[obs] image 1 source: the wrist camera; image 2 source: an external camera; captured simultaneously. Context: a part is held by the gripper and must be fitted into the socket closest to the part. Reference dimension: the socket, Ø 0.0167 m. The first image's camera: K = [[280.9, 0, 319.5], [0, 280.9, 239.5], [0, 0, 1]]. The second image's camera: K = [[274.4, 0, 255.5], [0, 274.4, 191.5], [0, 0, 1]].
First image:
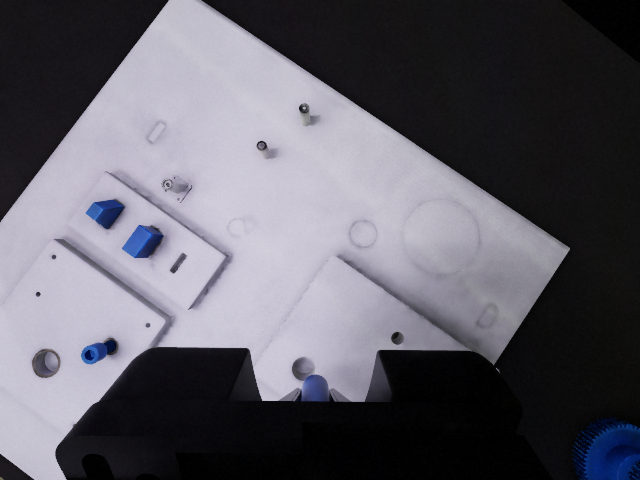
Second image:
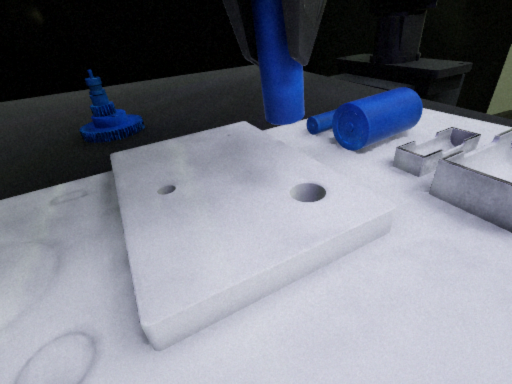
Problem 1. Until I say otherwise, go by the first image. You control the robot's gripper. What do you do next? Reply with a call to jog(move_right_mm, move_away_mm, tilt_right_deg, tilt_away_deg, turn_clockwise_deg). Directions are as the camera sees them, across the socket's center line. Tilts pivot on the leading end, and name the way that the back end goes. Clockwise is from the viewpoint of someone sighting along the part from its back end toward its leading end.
jog(-8.9, 4.0, 0, 6, 0)
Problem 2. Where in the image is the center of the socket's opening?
(303, 369)
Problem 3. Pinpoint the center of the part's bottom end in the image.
(315, 388)
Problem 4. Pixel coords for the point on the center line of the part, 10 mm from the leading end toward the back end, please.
(315, 394)
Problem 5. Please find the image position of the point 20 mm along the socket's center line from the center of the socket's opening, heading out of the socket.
(301, 381)
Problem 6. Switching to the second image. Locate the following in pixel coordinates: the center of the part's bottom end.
(284, 117)
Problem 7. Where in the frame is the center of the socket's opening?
(307, 191)
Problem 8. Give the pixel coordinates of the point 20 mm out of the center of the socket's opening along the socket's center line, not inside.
(308, 153)
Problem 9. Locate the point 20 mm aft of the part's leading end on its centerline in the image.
(280, 65)
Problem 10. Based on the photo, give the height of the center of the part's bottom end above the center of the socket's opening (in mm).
36.2
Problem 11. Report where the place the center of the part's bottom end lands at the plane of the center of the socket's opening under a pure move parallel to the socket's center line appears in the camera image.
(286, 191)
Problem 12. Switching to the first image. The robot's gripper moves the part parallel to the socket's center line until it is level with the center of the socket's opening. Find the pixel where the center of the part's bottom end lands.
(316, 364)
